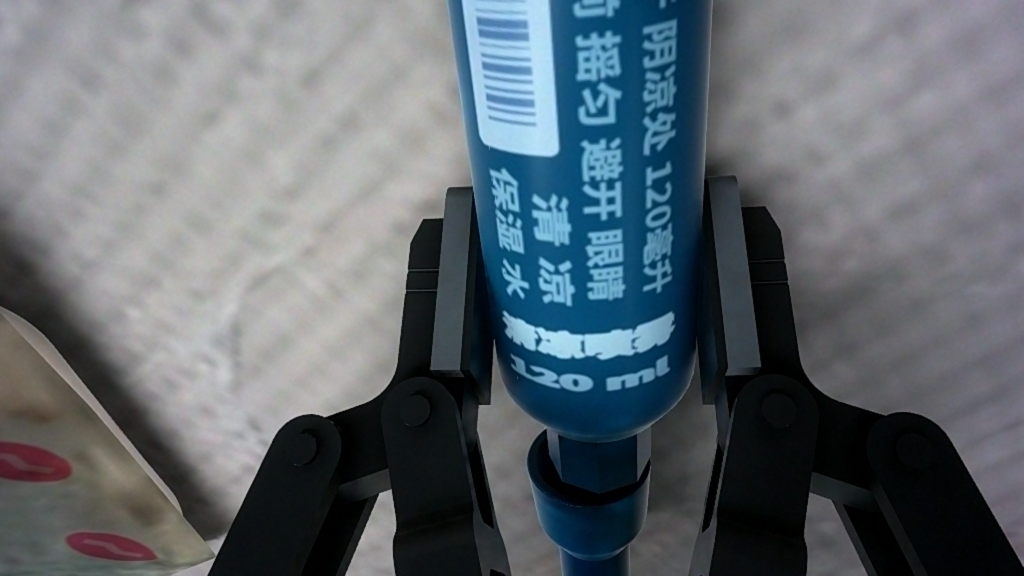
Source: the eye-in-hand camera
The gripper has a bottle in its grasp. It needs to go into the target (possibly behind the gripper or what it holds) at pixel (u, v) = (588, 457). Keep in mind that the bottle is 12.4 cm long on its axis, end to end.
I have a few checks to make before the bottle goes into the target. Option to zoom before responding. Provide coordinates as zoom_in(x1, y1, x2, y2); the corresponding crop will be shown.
zoom_in(400, 86, 890, 576)
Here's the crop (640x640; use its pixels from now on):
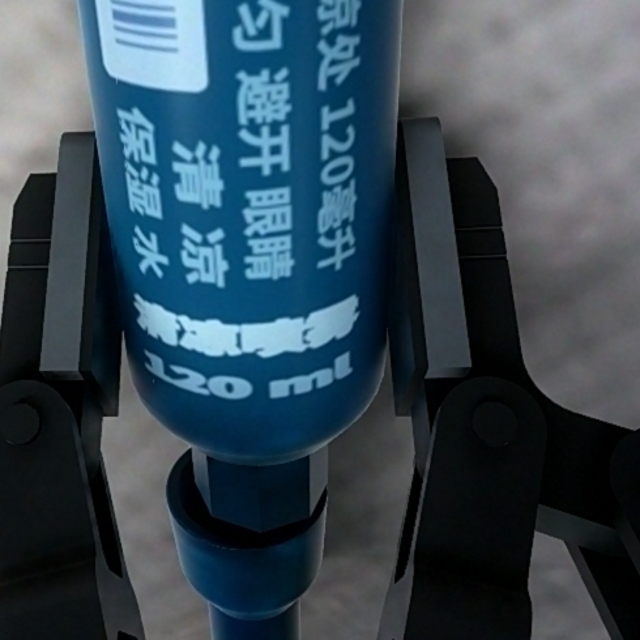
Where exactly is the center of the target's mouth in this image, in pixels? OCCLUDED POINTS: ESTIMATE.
[245, 485]
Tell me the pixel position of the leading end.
[260, 481]
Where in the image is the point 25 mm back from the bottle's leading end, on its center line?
[255, 367]
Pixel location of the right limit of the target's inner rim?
[315, 482]
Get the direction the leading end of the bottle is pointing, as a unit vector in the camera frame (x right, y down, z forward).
[0.10, 0.83, 0.54]
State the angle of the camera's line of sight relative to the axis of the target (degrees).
44
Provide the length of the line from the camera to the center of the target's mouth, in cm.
17.1 cm
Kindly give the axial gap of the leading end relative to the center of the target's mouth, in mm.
3.0
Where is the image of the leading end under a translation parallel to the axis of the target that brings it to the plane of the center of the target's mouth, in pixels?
[261, 494]
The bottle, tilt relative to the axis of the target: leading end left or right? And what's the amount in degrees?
0°
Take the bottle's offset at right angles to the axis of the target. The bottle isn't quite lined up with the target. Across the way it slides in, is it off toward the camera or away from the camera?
toward
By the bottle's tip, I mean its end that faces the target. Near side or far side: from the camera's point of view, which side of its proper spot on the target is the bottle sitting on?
Near side
